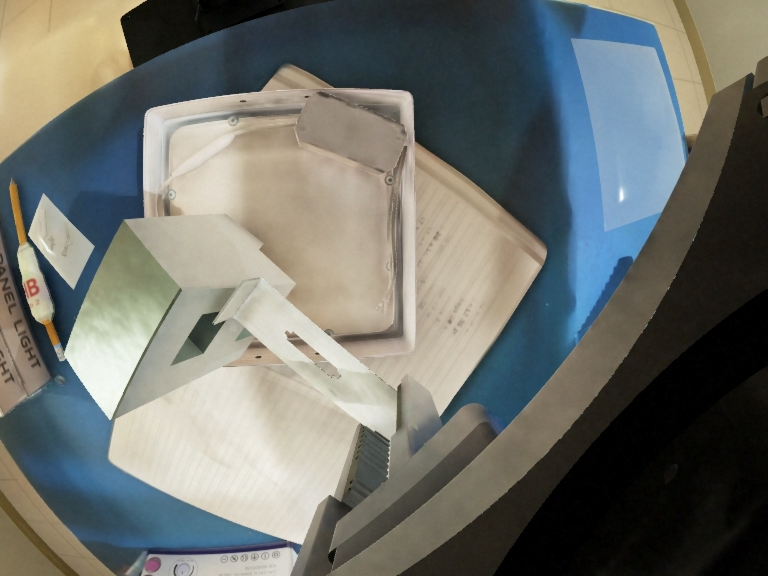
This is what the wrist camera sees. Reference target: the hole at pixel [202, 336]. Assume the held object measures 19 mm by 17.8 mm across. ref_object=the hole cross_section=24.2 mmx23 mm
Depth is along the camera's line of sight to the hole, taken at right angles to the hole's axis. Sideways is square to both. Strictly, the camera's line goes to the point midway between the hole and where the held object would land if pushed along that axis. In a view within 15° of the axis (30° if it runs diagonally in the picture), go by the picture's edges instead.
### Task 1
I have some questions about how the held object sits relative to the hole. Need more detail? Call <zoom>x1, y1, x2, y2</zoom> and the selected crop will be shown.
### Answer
<zoom>120, 160, 420, 460</zoom>
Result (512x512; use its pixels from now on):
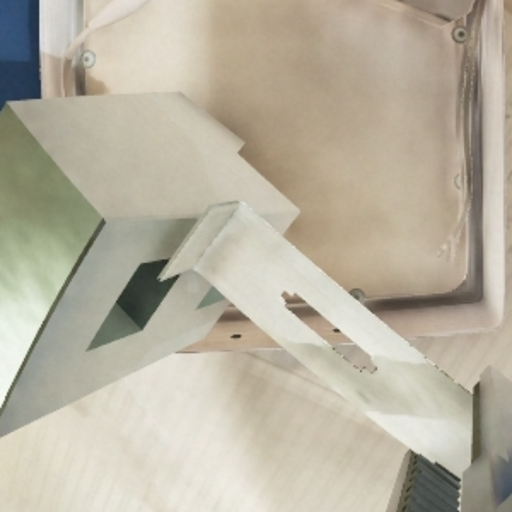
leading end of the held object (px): (200, 237)
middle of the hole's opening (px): (141, 301)
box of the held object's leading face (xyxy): [156, 199, 241, 279]
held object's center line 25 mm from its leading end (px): (290, 318)
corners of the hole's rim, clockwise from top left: (140, 263), (195, 253), (142, 330), (85, 352)
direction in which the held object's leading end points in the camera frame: [-0.76, -0.65, -0.06]
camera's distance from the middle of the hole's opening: 12.9 cm
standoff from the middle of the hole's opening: 2 mm
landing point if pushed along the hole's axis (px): (193, 231)
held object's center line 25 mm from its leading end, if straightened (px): (288, 320)
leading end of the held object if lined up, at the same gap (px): (147, 307)
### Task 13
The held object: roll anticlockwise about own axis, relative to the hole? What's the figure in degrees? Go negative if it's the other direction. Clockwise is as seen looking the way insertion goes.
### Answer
0.5
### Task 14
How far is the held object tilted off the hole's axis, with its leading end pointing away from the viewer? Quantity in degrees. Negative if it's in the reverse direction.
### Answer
-4.5
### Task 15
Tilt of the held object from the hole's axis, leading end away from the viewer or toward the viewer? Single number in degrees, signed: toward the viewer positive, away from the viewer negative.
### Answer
4.5
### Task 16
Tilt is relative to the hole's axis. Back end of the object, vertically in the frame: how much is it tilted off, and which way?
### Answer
1.6°, up
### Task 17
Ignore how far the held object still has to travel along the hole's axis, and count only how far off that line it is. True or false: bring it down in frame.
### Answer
True
